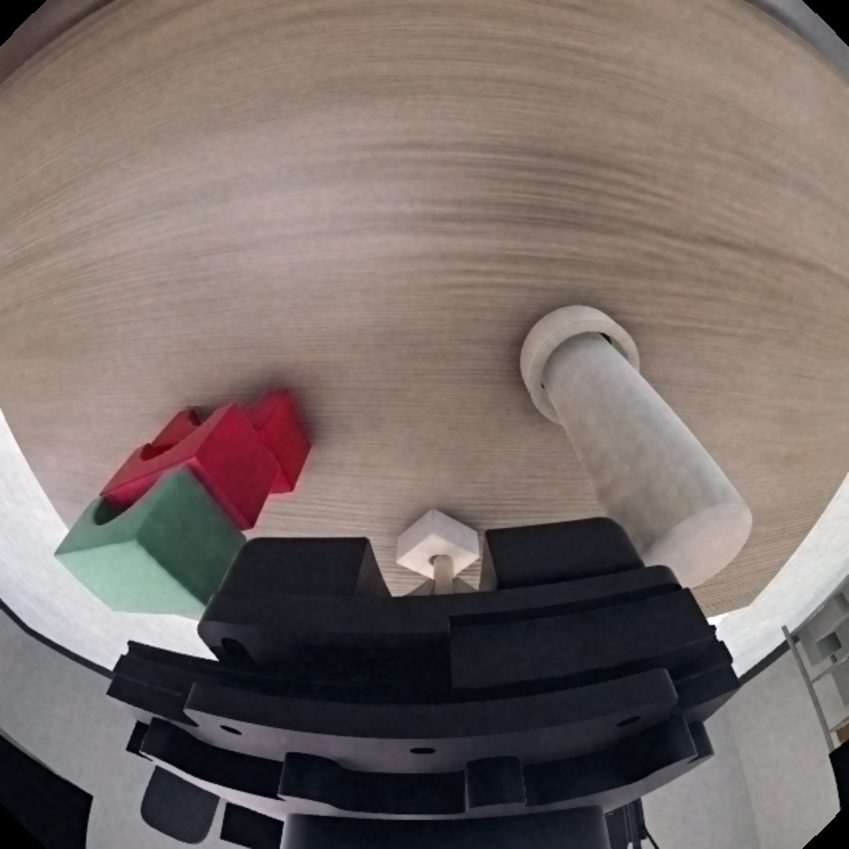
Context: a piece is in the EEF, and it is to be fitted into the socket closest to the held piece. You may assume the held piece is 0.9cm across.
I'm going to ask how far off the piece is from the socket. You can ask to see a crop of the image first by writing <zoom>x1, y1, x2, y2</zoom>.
<zoom>360, 510, 500, 650</zoom>
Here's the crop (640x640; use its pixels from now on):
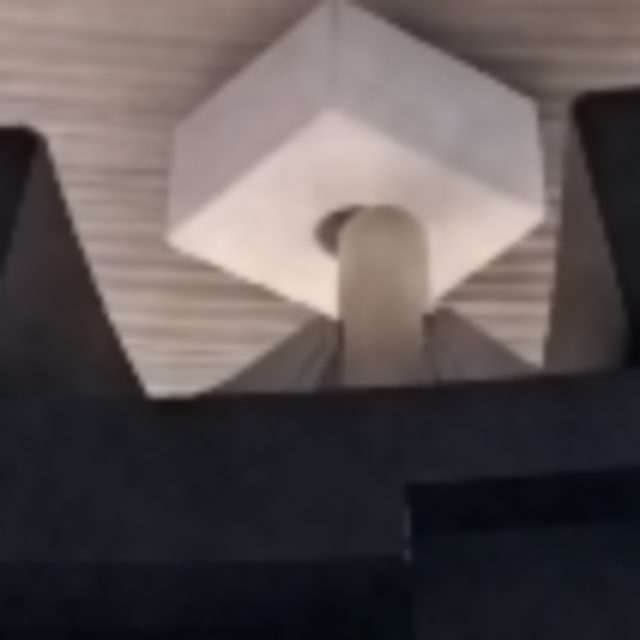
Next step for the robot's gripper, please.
Tilt the piece's tail end 28° away from the viewer, pivoting on its leading end. Move the piece 2 mm to the left and 6 mm away from the viewer. Then slide it straight in.
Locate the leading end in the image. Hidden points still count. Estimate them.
(383, 242)
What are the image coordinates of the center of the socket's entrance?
(360, 236)
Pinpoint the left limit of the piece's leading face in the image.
(338, 243)
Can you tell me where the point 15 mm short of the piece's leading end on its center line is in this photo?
(384, 311)
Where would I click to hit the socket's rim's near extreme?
(360, 209)
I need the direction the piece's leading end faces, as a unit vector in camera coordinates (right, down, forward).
[0.04, -0.09, 0.99]
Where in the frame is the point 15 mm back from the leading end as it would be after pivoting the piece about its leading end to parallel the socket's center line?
(384, 365)
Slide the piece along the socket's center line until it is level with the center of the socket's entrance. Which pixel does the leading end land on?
(382, 204)
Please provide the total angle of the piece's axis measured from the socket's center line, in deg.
28
